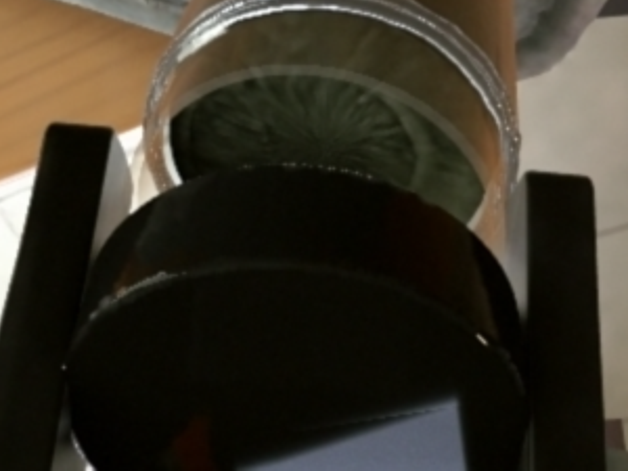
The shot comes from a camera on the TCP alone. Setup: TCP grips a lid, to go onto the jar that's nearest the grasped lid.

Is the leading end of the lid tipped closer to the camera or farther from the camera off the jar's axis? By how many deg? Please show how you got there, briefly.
Leading end at (300, 325)
10 mm back along its center line: (293, 408)
If it were straight, that would be at (284, 402)
The difference has a component of 4.2 px farther from the camera
At about 7.12 px/mm, that's 4.2 / 7.12 = 0.6 mm
Its tail end leans asin(0.6 / 10) = 3° that way, so its leading end points closer to the camera
Answer: 3° closer
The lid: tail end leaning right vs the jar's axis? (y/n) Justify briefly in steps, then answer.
Leading end at (300, 325)
10 mm back along its center line: (293, 408)
If it were straight, that would be at (284, 402)
The difference has a component of 9.4 px right
At about 10.38 px/mm, that's 9.4 / 10.38 = 0.9 mm
Its tail end leans asin(0.9 / 10) = 5° that way, so its leading end points left
Answer: Yes
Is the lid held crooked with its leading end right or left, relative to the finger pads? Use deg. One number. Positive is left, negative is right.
-1
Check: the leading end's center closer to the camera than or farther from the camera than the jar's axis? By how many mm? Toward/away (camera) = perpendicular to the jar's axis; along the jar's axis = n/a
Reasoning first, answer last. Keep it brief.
Leading end at (300, 325), jar at (310, 226)
Gap along the axis ≈ 5.2 mm
Pushed straight on, it lands at (307, 289)
Its miss has a component of 62.6 px farther from the camera
Scale that way ≈ 7.04 px/mm
Offset = 62.6 / 7.04 = 8.9 mm
Answer: 8.9 mm farther
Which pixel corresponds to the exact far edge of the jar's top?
(283, 359)
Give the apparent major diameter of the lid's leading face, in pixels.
432
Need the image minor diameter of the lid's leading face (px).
293
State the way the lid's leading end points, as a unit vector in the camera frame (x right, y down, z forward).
[0.08, -0.52, 0.85]
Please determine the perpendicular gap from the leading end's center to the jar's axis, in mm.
9.0
